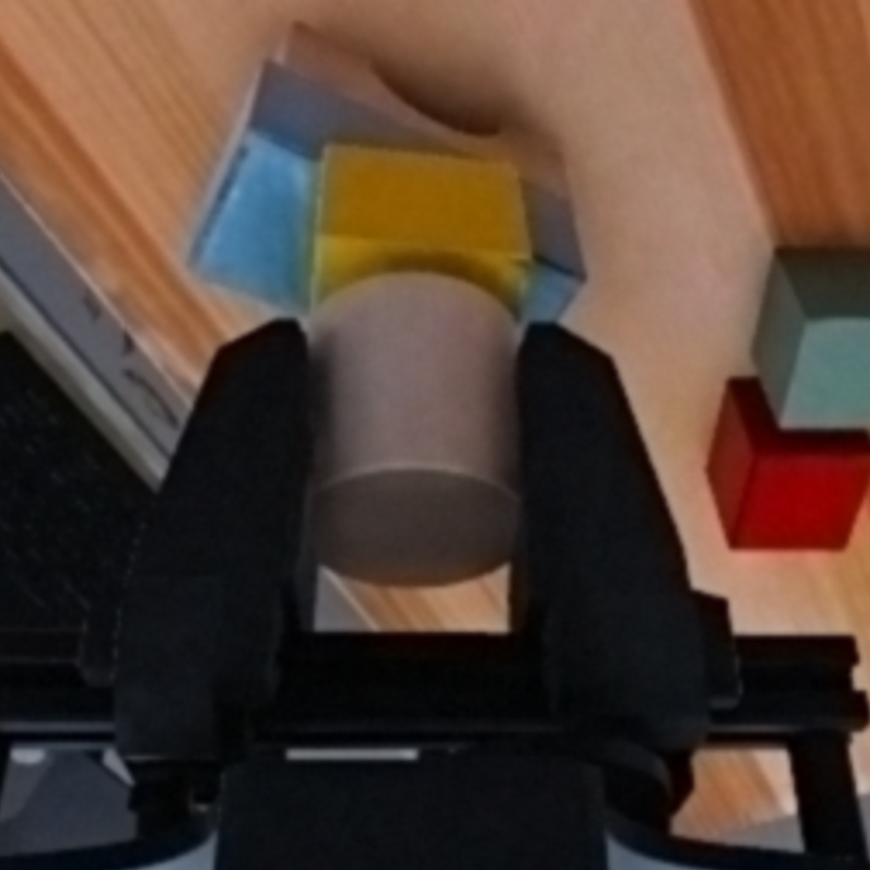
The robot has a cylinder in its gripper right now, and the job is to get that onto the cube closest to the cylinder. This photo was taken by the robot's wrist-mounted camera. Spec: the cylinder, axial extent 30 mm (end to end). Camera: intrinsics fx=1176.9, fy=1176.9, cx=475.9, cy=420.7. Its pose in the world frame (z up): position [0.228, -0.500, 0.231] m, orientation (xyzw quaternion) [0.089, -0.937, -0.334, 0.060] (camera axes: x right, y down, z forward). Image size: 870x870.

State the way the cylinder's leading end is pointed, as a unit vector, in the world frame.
[0.03, -0.25, -0.97]

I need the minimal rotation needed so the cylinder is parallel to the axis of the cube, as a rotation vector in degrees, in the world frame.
[14, 1, 0]

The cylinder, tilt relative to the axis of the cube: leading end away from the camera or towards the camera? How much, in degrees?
Towards, 14°

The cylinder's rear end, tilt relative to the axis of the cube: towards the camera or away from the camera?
Away

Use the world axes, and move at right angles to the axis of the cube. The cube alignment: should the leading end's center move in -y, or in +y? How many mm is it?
+y, 3.1 mm

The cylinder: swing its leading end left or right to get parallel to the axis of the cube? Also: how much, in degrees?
Left, 1°

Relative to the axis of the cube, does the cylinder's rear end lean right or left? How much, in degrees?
Left, 1°

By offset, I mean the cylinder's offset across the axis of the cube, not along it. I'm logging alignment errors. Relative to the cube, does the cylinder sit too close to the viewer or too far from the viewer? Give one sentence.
It sits too close to the viewer.

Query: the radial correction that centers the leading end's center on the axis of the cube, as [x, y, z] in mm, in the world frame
[-0.9, 3.1, 0.0]

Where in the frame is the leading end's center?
(411, 340)

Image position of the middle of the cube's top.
(413, 336)

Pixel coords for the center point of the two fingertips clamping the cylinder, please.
(413, 378)

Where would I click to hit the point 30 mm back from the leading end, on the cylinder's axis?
(410, 531)

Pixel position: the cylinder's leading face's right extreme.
(519, 341)

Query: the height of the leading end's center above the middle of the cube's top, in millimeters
5.4 mm

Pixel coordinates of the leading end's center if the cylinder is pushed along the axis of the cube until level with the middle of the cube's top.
(411, 318)
